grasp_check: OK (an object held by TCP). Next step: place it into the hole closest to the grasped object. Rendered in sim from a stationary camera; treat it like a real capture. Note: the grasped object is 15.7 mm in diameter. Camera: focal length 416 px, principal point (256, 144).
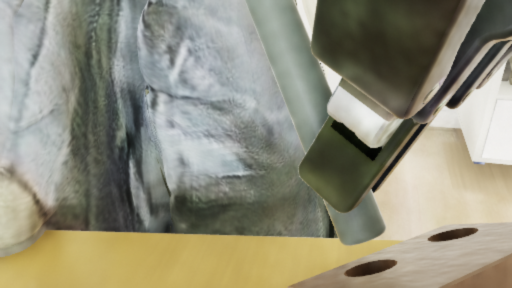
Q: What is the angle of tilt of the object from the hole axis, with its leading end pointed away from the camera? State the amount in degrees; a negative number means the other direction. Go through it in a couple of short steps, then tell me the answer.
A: Leading end at (364, 238)
50 mm back along its center line: (308, 98)
If it were straight, that would be at (321, 94)
The difference has a component of 0.8 px nearer to the camera
At about 0.53 px/mm, that's 0.8 / 0.53 = 1.5 mm
Its tail end leans asin(1.5 / 50) = 2° that way, so its leading end points further from the camera
=> 2
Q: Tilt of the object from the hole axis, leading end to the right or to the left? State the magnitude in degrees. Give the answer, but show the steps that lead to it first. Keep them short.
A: Leading end at (364, 238)
50 mm back along its center line: (308, 98)
If it were straight, that would be at (321, 94)
The difference has a component of 13.3 px to the left
At about 2.97 px/mm, that's 13.3 / 2.97 = 4.5 mm
Its tail end leans asin(4.5 / 50) = 5° that way, so its leading end points to the right
=> 5° right
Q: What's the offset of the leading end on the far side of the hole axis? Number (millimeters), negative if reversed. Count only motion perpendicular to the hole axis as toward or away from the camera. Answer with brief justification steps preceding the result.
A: Leading end at (364, 238), hole at (370, 267)
Gap along the axis ≈ 9.2 mm
Pushed straight in, it lands at (373, 266)
Its miss has a component of 1.2 px further from the camera
Scale that way ≈ 0.74 px/mm
Offset = 1.2 / 0.74 = 1.6 mm
=> 1.6
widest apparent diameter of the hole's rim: 54 px
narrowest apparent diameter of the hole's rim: 13 px
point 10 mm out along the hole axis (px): (361, 237)
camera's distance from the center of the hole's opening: 14.5 cm
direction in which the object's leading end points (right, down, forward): [0.36, 0.93, -0.10]
